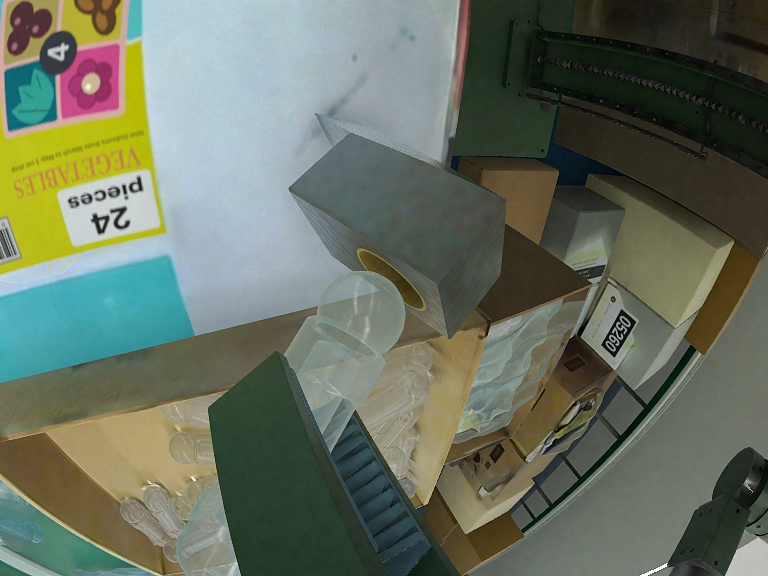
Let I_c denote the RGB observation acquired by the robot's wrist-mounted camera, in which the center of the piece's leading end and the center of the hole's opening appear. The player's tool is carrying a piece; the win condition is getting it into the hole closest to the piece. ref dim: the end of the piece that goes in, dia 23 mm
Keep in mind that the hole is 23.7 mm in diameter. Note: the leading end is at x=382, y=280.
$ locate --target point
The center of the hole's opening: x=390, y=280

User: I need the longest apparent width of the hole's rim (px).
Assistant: 84 px
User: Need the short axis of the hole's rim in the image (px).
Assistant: 20 px
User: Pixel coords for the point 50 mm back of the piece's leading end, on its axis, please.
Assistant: x=286, y=443
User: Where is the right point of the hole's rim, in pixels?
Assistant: x=421, y=308
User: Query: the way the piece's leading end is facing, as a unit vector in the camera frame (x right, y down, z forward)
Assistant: [0.46, -0.80, 0.37]
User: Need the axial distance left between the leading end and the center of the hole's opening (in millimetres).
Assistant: 2.2 mm
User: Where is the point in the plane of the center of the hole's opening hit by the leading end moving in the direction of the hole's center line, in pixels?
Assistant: x=387, y=274
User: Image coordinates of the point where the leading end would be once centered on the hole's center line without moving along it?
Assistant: x=385, y=286
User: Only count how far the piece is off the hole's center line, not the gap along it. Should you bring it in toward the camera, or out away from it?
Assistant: Out away from it
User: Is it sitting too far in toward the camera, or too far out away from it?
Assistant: Too far in toward the camera
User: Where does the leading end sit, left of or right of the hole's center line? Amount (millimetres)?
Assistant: left, 1.9 mm
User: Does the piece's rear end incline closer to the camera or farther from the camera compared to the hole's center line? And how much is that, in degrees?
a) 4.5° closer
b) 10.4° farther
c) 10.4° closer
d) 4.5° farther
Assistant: c
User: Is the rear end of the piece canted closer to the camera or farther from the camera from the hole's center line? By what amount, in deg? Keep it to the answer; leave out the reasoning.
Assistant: closer, 10.4°
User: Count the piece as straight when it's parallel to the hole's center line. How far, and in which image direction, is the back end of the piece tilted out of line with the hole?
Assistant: 10.6° to the right
